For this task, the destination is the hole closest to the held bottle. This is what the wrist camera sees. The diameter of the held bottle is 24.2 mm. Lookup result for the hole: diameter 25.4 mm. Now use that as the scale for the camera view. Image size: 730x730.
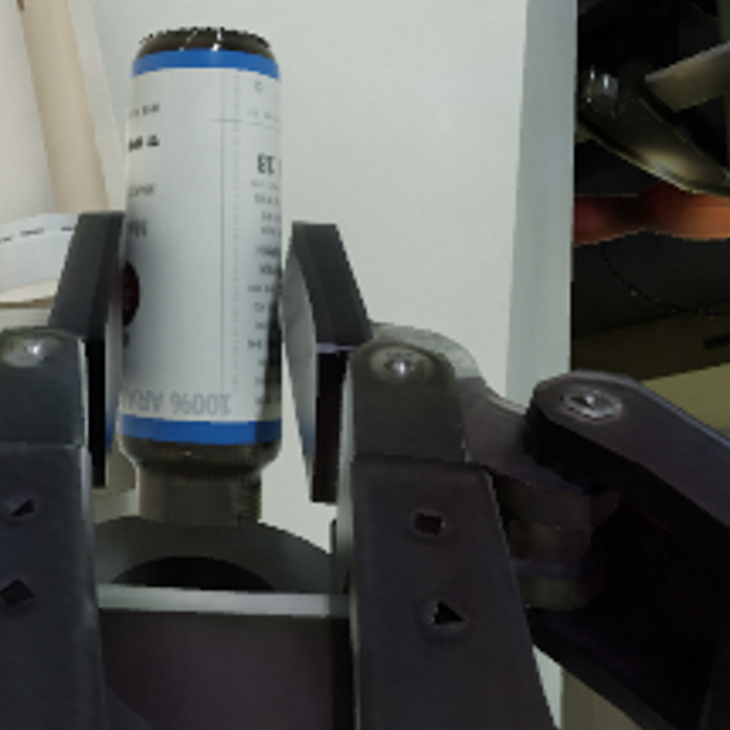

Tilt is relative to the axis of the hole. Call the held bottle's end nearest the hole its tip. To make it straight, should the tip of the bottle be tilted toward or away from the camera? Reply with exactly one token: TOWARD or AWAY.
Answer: AWAY
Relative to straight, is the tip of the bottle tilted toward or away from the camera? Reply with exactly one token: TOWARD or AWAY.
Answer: TOWARD
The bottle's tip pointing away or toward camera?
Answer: toward
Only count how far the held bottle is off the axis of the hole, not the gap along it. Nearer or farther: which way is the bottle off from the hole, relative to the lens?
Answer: Farther
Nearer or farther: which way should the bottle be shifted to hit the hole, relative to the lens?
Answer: Nearer
